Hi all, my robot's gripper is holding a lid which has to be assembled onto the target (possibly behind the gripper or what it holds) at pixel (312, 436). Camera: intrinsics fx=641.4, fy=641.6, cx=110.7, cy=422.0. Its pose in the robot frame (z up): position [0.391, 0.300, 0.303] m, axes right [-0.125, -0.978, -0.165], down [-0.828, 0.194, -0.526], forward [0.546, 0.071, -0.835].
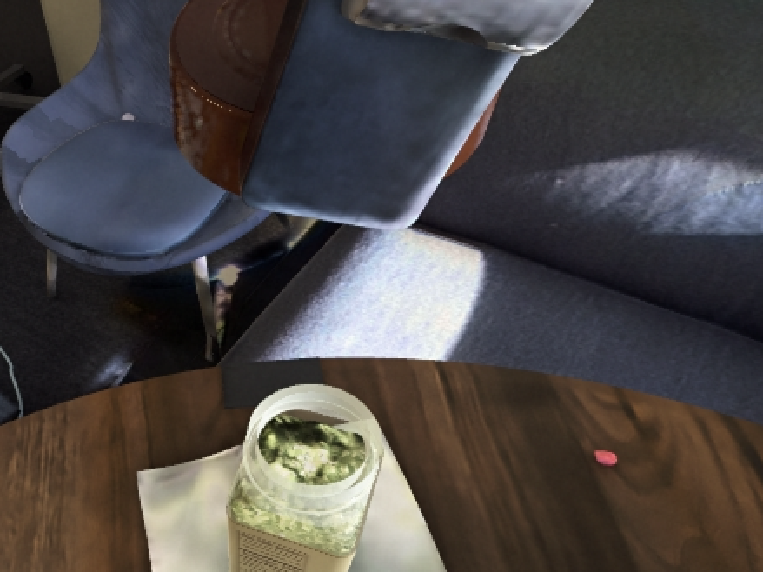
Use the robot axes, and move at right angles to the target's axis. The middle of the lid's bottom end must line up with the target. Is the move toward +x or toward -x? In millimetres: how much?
4.4 mm +x
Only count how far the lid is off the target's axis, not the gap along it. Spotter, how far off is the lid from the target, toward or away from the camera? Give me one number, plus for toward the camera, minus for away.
+8.1 mm
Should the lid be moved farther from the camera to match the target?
Yes
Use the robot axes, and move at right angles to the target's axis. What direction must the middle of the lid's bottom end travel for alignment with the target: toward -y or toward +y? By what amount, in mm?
10.4 mm -y
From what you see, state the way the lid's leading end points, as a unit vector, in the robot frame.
[0.03, 0.02, -1.00]
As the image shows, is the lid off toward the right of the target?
No
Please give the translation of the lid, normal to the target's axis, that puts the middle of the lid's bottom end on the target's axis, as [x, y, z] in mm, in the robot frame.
[4.4, -10.4, 0.0]
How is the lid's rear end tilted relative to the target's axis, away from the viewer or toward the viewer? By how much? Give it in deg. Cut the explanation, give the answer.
1° toward
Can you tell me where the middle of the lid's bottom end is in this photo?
x=322, y=107
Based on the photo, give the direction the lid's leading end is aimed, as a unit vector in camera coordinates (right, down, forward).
[0.14, 0.50, 0.85]
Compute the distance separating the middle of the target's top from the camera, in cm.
19.6 cm
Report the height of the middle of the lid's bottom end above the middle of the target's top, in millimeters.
107.9
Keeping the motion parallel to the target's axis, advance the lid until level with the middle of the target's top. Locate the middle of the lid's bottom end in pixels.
x=281, y=456
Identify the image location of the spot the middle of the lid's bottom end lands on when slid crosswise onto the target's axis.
x=382, y=75
